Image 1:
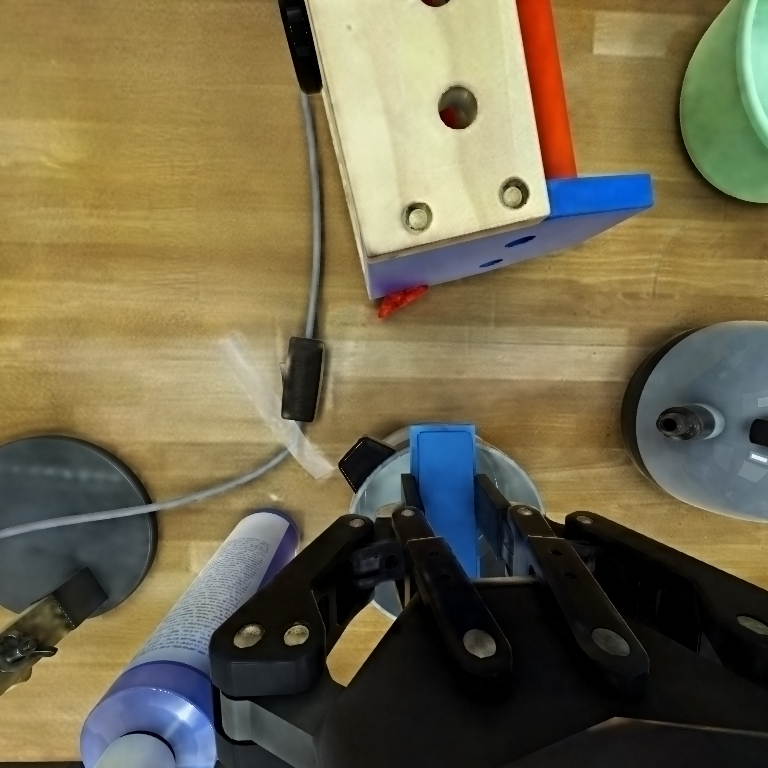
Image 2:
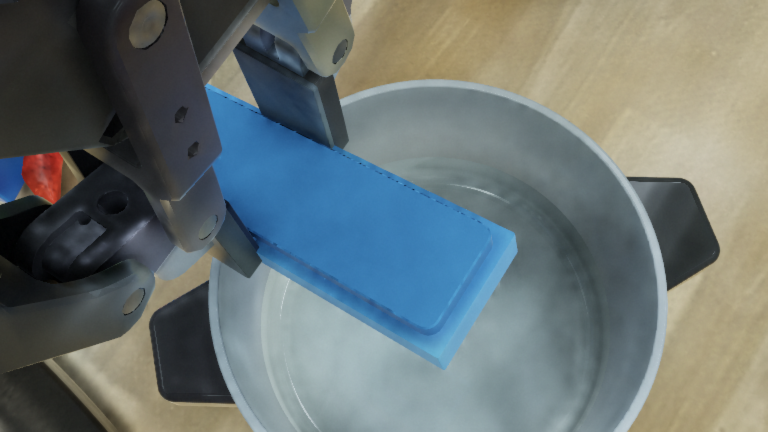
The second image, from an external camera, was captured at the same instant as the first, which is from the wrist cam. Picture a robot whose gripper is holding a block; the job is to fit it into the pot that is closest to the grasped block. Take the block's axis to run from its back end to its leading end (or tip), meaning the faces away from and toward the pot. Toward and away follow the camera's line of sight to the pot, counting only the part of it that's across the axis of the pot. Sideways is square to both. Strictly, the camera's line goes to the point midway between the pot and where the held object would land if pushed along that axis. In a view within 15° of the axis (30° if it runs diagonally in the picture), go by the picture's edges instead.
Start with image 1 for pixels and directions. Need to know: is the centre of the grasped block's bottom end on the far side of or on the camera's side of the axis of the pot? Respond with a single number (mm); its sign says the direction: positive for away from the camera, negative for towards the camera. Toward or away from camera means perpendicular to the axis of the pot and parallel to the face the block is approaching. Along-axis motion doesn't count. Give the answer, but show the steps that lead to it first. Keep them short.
Image 1: leading end at (441, 518), pot at (446, 539)
Image 2: leading end at (312, 217), pot at (433, 279)
Let g be the gap along the axis, d the offset away from image 1's camera, and s the offset to the right in image 1
s ≈ 1.4 mm
In image 1 it looks -9.5 mm out along the axis: 0.55 g + 0.83 d = -9.5
In image 2 it looks -29.6 mm across the axis (right is positive): 0.98 d + 0.18 s = -29.6
Solving: g = 28.7 mm, d = -30.5 mm
=> -30.5

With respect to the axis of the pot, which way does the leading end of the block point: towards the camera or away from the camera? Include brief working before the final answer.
Leading end at (441, 518)
10 mm back along its center line: (446, 525)
If it were straight, that would be at (446, 529)
The difference has a component of 3.4 px towards the camera
At about 1.96 px/mm, that's 3.4 / 1.96 = 1.7 mm
Its back end leans asin(1.7 / 10) = 10° that way, so its leading end points away from the camera
=> away

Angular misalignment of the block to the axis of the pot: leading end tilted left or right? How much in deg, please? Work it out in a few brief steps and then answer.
Leading end at (441, 518)
10 mm back along its center line: (446, 525)
If it were straight, that would be at (446, 529)
The difference has a component of 1.3 px right
At about 2.08 px/mm, that's 1.3 / 2.08 = 0.6 mm
Its back end leans asin(0.6 / 10) = 3° that way, so its leading end points left
=> 3 deg left
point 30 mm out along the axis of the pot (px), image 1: (459, 572)
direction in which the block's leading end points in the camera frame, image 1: [-0.02, 0.08, 1.00]
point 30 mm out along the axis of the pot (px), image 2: (434, 245)
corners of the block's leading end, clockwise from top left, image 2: (209, 97), (518, 251), (444, 371), (137, 188)
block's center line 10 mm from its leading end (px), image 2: (299, 198)
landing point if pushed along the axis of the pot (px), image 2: (327, 253)
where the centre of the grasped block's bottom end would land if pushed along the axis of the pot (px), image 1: (432, 493)
